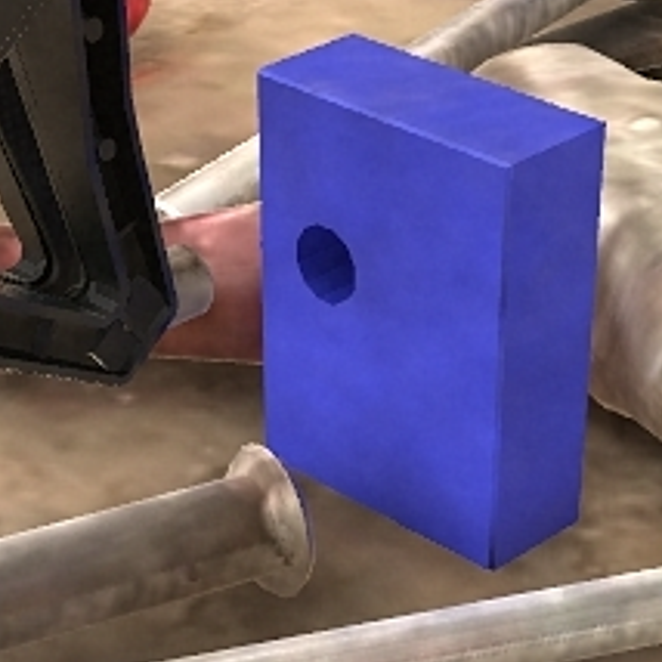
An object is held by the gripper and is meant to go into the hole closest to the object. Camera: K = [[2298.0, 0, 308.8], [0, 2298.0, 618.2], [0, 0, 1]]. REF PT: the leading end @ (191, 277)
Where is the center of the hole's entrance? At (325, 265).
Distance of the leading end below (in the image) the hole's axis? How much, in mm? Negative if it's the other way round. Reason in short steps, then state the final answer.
Leading end at (191, 277), hole at (325, 265)
Gap along the axis ≈ 24.5 mm
Pushed straight in, it lands at (321, 220)
Its miss has a component of 42.2 px up in the image
Scale that way ≈ 7.2 px/mm
Offset = 42.2 / 7.2 = 5.9 mm
Answer: -5.9
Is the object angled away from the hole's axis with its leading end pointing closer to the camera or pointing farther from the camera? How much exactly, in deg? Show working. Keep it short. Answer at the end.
If it were straight, the object would be seen about 54° from end-on
It's seen about 54° from end-on
Its rear end leans 54 - 54 = 0°
Answer: 0°
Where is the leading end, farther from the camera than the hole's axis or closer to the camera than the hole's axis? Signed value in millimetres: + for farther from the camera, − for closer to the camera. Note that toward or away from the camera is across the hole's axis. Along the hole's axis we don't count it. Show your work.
Leading end at (191, 277), hole at (325, 265)
Gap along the axis ≈ 24.5 mm
Pushed straight in, it lands at (321, 220)
Its miss has a component of 13.8 px closer to the camera
Scale that way ≈ 4.54 px/mm
Offset = 13.8 / 4.54 = 3.0 mm
Answer: -3.0
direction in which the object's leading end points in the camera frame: [0.72, -0.40, 0.57]
